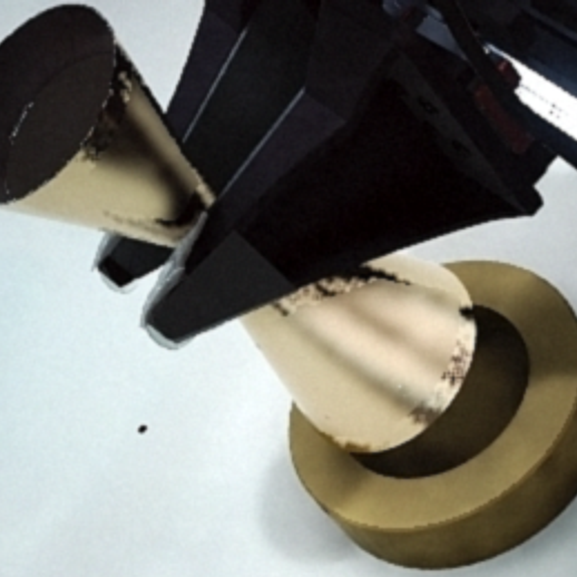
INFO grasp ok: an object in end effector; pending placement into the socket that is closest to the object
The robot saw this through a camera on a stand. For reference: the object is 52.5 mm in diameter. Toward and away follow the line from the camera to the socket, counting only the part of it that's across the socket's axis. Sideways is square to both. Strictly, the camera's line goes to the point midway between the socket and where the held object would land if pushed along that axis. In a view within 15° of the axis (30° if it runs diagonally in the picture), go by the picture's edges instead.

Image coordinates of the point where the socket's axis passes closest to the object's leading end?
(406, 354)
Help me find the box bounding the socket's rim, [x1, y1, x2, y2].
[337, 303, 529, 478]
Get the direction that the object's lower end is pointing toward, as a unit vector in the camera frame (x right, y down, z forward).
[0.54, 0.36, 0.76]
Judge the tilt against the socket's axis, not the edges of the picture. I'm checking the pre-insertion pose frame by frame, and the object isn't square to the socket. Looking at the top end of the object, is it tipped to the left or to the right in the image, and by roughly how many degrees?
To the left, about 12°
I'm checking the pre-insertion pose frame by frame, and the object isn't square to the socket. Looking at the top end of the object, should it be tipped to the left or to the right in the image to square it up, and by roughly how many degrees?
To the right, about 12°
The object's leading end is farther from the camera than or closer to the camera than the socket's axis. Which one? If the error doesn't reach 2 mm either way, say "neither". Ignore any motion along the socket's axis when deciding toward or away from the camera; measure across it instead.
farther
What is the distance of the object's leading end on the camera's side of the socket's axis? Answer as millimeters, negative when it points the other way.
-4.6
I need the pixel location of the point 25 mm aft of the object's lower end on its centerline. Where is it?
(327, 313)
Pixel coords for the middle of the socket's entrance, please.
(430, 388)
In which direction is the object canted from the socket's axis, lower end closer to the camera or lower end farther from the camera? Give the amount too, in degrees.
4° farther
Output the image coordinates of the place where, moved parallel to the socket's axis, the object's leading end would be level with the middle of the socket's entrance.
(409, 387)
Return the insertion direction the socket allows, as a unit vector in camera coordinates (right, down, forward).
[0.41, 0.53, 0.74]
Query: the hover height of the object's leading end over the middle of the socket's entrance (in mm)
15.4
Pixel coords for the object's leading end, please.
(384, 354)
